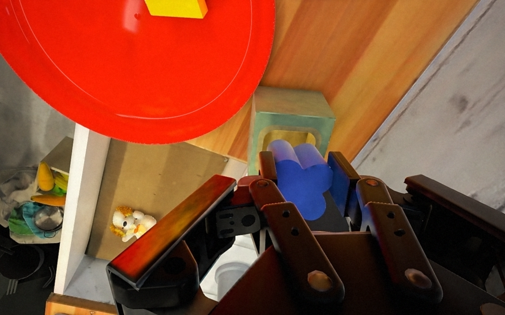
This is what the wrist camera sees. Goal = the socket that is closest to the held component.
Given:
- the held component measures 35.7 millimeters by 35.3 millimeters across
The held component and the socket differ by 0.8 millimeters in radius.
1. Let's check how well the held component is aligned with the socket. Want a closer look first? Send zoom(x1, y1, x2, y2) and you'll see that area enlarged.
zoom(210, 100, 350, 240)
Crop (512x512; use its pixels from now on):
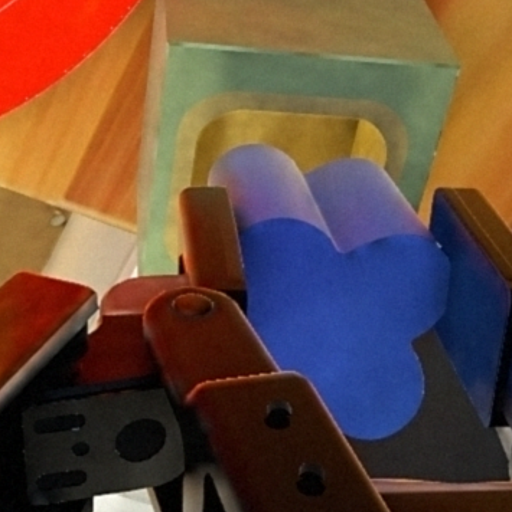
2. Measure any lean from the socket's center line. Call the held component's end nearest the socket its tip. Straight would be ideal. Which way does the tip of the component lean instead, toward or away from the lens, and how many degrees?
Away from the lens, 14°
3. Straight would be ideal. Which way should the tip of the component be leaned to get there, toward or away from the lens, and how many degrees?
Toward the lens, 14°
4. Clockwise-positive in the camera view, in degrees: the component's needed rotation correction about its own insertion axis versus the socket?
-4°
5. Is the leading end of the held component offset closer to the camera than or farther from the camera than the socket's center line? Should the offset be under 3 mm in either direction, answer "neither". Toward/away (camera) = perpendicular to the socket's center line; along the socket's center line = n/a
neither
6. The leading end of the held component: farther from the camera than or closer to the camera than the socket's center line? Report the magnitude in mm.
2.3 mm farther
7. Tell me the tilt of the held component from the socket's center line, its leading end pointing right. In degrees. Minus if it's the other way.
-3
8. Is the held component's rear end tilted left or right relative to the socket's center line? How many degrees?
3 degrees right
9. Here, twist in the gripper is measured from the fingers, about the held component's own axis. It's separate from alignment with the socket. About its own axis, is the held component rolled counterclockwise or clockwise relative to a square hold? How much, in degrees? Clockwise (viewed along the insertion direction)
9 degrees clockwise
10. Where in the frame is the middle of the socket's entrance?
x=282, y=195
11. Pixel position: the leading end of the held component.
x=291, y=239
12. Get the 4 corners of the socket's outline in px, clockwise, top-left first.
x=201, y=105, x=396, y=120, x=355, y=276, x=179, y=264
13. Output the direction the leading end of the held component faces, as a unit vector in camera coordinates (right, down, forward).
[-0.02, -0.34, 0.94]
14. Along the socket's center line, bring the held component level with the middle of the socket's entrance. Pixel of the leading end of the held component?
x=283, y=205
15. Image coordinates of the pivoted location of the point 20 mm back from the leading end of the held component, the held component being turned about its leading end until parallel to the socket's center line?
x=305, y=306
